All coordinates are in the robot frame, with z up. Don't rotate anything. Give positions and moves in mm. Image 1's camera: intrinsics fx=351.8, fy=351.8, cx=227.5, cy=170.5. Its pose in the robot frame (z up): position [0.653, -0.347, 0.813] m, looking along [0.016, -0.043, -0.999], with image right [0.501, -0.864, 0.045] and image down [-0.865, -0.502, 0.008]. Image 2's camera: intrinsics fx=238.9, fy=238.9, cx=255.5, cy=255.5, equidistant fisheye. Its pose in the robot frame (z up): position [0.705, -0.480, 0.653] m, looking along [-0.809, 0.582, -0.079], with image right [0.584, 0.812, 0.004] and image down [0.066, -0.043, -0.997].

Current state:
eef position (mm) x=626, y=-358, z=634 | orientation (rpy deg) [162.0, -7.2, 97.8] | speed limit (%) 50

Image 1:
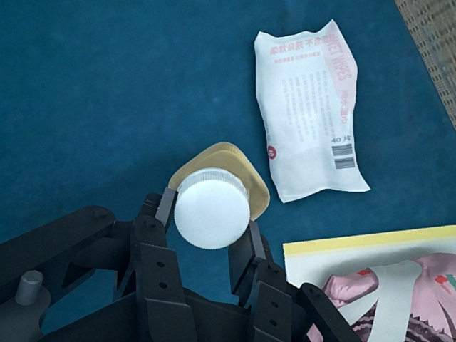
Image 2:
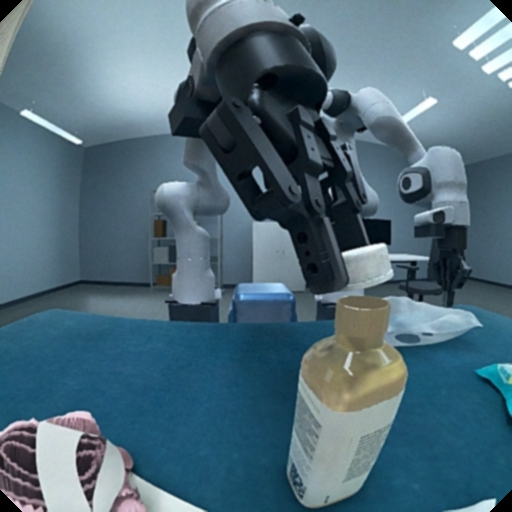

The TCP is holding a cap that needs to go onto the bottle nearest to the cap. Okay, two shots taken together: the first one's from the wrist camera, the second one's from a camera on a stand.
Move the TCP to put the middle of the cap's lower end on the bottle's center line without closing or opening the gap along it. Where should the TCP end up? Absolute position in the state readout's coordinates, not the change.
x=630, y=-362, z=634
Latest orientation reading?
[162.0, -7.2, 97.8]
